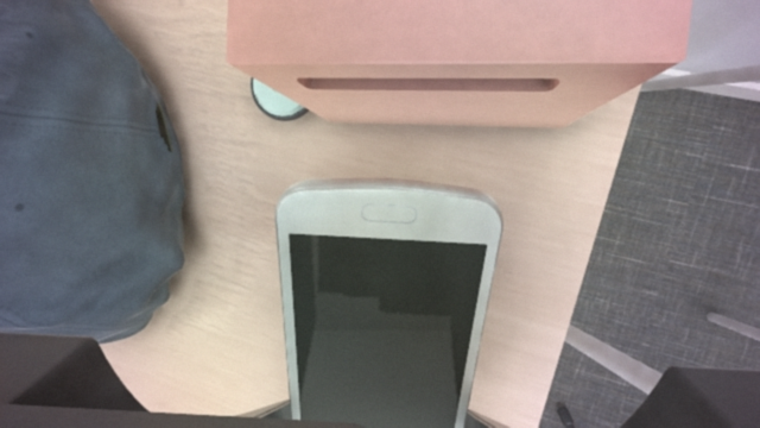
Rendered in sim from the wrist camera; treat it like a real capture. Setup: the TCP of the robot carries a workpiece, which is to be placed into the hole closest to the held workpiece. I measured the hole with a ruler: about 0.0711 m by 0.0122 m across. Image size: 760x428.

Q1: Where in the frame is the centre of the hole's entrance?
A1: (420, 84)

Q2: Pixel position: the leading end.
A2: (391, 180)

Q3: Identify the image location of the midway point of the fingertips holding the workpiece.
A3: (374, 413)

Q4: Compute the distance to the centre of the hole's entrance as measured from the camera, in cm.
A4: 10.9 cm

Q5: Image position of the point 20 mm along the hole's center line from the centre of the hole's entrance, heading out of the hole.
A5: (416, 157)

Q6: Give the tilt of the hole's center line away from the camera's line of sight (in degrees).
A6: 75

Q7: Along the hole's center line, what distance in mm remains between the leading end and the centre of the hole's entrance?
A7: 26.9 mm

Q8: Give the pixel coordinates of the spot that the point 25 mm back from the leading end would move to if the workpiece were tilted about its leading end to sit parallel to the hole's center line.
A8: (385, 266)

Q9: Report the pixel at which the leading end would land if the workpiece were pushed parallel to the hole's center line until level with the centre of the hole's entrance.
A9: (396, 83)

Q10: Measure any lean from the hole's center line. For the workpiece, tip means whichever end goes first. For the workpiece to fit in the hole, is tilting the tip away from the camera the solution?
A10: Yes

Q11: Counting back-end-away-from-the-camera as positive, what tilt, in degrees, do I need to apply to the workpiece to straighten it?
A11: -19 degrees

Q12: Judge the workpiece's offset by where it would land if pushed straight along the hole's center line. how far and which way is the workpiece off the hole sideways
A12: 6.7 mm left

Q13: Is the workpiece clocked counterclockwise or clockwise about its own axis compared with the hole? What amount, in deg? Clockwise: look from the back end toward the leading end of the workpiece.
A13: 10 degrees clockwise

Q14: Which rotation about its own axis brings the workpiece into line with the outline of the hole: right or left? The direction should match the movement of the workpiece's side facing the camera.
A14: Left

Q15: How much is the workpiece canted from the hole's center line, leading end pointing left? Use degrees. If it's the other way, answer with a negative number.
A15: 0

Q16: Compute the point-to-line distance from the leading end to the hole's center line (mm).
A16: 6.7
